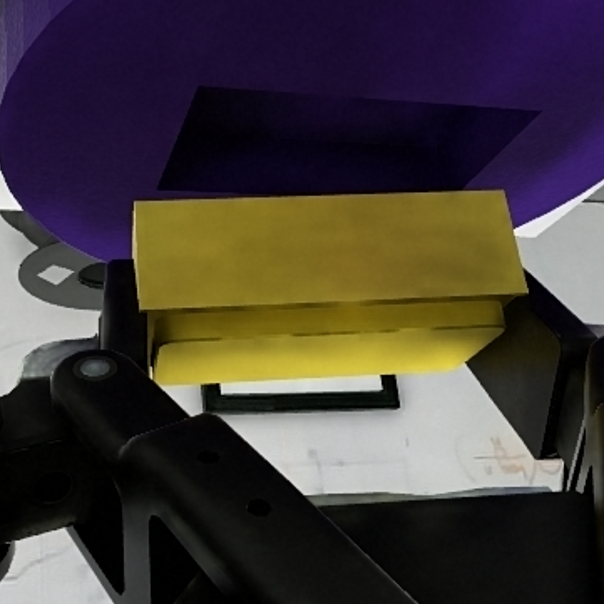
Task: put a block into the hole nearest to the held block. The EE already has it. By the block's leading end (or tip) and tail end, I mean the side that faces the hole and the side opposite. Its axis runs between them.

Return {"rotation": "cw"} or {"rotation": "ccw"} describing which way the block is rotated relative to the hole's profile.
{"rotation": "ccw"}

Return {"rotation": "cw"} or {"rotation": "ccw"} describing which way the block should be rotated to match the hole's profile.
{"rotation": "cw"}

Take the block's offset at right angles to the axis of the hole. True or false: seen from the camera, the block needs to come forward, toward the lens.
False

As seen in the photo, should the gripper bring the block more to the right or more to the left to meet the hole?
It should bring it more to the right.

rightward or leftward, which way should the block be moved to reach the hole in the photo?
rightward
